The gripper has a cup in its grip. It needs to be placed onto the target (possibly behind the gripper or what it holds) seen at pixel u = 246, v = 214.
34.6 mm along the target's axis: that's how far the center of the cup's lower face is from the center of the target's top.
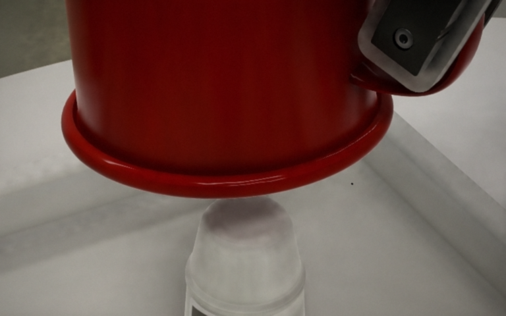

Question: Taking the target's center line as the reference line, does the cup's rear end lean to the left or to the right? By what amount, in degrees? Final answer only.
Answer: 4° left
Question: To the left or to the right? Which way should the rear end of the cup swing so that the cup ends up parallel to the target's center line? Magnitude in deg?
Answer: 4° right
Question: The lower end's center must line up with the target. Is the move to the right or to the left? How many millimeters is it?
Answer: 6.1 mm right
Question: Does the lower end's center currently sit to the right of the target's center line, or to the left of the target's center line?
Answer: left
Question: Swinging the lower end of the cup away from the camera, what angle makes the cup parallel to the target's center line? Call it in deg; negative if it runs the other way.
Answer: 6
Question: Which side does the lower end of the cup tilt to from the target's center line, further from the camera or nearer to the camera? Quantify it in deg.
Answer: 6° nearer
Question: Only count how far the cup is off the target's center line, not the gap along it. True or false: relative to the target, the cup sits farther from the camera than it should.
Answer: True
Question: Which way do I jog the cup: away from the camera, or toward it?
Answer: toward
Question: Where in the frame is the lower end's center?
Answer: (228, 115)
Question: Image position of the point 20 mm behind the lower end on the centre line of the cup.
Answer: (224, 50)
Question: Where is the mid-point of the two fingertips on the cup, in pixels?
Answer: (410, 46)
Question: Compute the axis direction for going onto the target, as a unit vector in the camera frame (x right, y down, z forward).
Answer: [-0.03, 0.80, 0.59]
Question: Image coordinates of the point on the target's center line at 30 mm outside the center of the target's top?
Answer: (249, 132)
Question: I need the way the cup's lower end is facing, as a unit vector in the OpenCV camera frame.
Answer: [0.04, 0.86, 0.50]
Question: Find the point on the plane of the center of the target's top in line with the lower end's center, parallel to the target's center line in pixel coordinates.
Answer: (226, 210)
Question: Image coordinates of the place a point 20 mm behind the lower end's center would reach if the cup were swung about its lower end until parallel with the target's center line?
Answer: (229, 53)
